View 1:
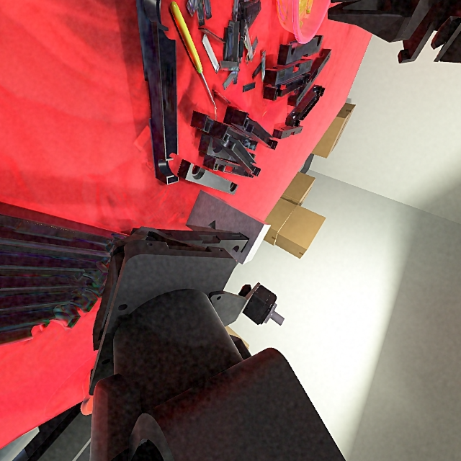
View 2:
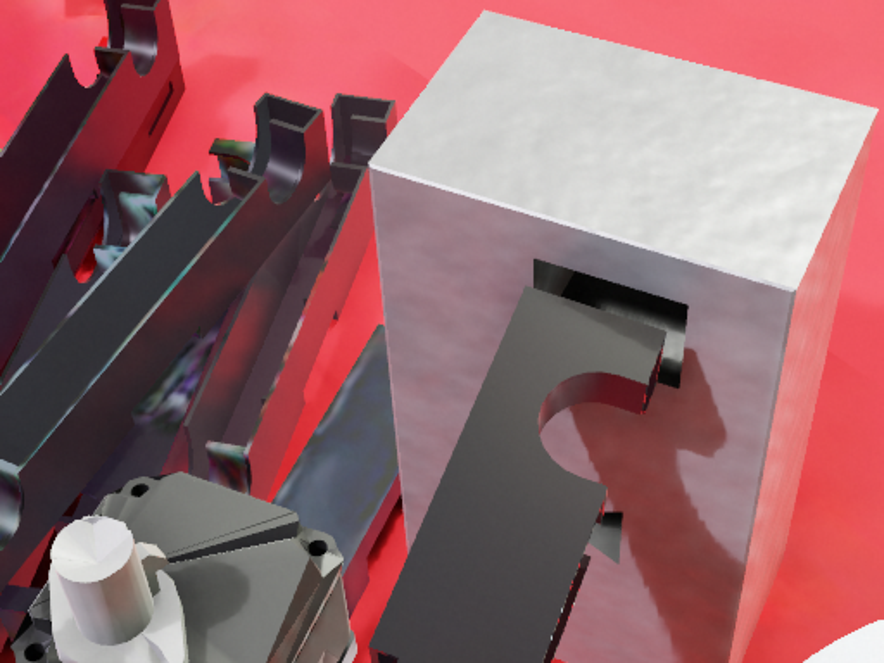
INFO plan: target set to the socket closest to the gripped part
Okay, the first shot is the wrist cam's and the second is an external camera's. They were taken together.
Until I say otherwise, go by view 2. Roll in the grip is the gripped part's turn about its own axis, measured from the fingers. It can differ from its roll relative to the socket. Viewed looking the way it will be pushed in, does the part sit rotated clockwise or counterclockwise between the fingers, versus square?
clockwise

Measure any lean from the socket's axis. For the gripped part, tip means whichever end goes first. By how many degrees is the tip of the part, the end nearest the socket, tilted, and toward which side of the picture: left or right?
6° to the left

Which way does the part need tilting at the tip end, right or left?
Right

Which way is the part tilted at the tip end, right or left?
Left

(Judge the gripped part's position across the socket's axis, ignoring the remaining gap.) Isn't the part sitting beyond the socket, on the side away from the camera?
No

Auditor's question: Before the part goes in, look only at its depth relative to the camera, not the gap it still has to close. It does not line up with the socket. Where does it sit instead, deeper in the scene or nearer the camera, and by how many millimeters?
Nearer the camera, 1.0 mm

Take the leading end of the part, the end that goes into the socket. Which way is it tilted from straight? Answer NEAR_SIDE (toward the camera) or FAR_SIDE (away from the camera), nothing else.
NEAR_SIDE

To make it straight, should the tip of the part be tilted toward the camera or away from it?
The tip should be tilted 10° away from the camera.

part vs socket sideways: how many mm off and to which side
1.6 mm, left

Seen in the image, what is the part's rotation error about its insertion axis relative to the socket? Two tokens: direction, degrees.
clockwise 6

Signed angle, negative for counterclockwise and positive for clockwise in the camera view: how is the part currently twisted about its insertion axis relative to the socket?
6°
